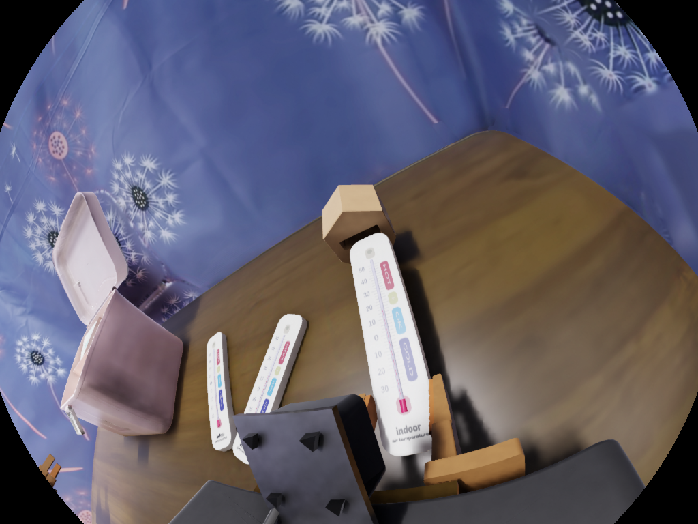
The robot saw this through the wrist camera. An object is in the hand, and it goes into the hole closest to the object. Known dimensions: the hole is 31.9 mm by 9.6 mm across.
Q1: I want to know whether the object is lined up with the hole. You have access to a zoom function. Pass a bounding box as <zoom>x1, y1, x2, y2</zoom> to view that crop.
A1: <zoom>260, 190, 490, 420</zoom>
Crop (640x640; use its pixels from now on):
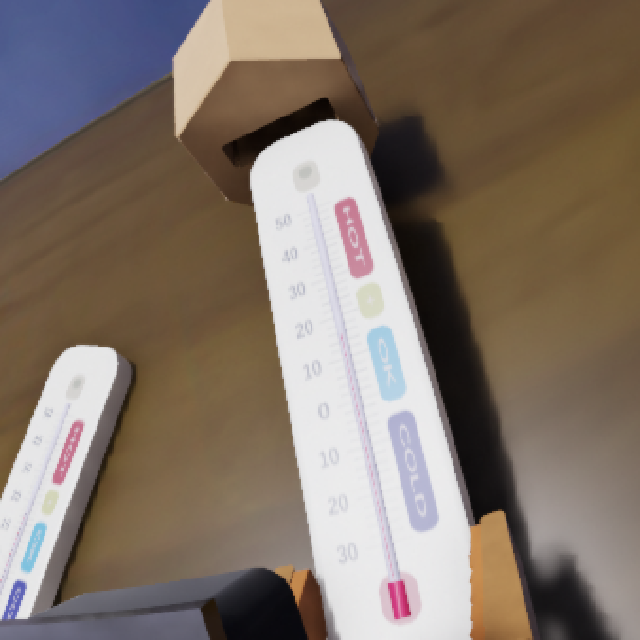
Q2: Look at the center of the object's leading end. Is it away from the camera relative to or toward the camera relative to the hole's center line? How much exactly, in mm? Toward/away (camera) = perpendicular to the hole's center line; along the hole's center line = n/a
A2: Away, 1.6 mm
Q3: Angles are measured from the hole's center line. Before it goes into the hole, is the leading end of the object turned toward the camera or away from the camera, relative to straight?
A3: toward
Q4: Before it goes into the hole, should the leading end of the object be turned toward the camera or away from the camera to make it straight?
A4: away
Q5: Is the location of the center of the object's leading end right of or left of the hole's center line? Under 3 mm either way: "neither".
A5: Right
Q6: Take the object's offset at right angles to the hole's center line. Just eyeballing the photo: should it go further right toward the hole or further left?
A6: It should go further left.
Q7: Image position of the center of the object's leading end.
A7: [301, 140]
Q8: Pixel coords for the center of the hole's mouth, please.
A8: [280, 133]
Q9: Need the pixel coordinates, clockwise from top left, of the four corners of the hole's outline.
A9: [219, 147], [326, 96], [340, 120], [237, 169]
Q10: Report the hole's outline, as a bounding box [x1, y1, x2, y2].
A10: [219, 96, 340, 169]
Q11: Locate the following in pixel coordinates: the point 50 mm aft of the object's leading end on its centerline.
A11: [340, 299]
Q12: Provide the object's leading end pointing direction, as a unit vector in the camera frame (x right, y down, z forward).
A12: [-0.13, -0.76, 0.63]
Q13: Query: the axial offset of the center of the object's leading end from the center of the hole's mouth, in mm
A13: 2.9 mm
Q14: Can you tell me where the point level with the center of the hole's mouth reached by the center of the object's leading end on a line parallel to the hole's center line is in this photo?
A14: [300, 134]
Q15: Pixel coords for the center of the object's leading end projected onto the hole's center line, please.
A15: [281, 140]
